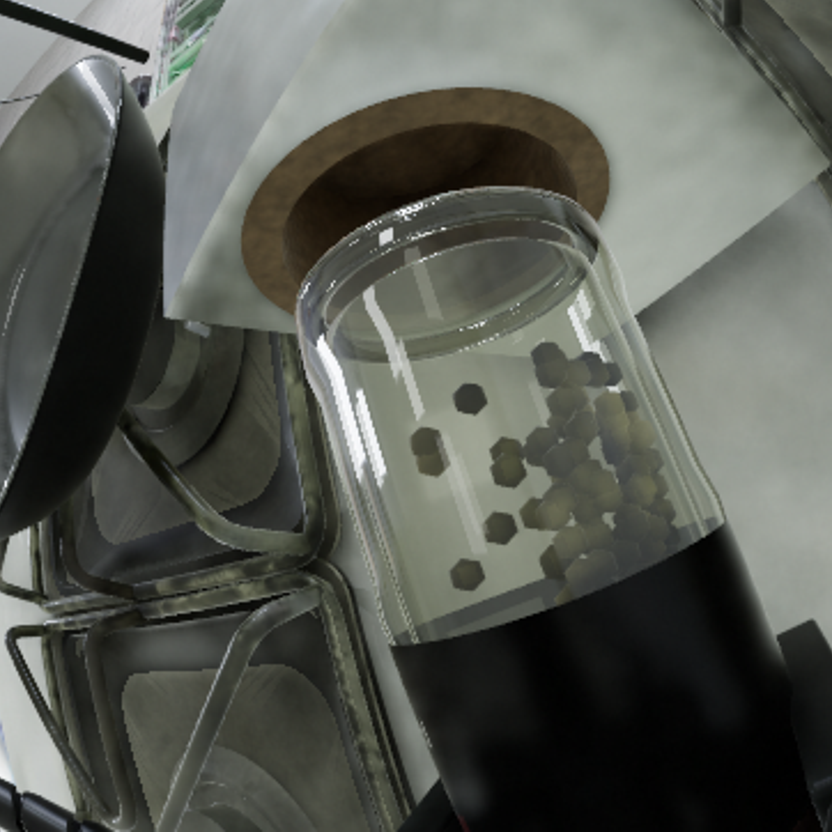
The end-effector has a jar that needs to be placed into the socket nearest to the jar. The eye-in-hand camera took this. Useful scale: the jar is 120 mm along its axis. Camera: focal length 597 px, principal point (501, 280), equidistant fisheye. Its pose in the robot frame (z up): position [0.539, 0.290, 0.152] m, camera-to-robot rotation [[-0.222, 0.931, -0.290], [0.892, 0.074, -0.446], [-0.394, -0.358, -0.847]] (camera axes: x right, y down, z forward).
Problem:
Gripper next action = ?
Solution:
Tilt the jar's rear end 5° toward the viewer, pivoting on its leading end. Shift the jar 5.1 mm away from the viewer. Then push it straight in.
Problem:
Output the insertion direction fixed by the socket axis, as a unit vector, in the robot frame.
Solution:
[-0.83, -0.56, 0.00]
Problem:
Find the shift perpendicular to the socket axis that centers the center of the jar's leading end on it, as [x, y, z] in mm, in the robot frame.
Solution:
[0.9, -1.3, -4.8]
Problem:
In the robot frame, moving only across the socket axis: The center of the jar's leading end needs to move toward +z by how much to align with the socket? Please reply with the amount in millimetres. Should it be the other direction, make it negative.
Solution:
-4.8
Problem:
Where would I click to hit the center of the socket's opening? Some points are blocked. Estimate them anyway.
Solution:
(436, 235)
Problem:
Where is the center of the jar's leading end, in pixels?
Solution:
(447, 271)
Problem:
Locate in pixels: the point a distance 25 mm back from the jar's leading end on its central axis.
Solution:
(507, 438)
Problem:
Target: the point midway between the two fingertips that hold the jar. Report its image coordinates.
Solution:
(661, 729)
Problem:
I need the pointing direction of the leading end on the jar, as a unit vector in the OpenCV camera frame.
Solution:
[-0.34, -0.85, 0.41]
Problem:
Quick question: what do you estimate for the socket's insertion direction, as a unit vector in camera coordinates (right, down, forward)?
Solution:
[-0.31, -0.81, 0.49]
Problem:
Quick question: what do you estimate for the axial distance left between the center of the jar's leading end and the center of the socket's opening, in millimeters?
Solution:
10.2
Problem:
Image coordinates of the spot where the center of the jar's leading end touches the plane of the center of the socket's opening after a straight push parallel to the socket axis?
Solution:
(429, 217)
